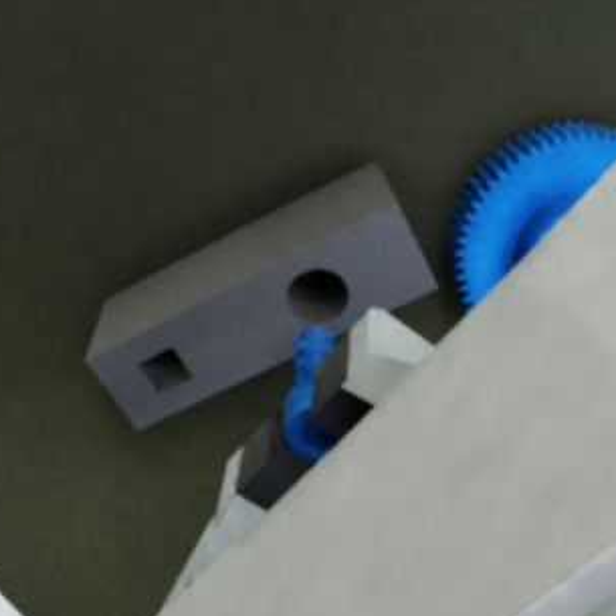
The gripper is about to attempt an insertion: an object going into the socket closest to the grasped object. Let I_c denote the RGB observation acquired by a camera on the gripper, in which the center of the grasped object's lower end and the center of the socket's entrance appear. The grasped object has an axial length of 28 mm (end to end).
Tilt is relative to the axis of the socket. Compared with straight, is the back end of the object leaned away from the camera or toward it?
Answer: Away from the camera
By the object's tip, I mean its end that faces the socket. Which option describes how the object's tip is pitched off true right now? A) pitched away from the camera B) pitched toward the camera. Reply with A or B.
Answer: B
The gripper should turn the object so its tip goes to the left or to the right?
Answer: So the tip goes to the left.
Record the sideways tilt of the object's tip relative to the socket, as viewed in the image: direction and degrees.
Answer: Right, 2°
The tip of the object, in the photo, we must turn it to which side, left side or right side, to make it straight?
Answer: left
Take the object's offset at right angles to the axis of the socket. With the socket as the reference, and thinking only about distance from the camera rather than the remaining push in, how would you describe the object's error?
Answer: Further from the camera than the target
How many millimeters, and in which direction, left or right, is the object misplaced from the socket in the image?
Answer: 1.7 mm, left
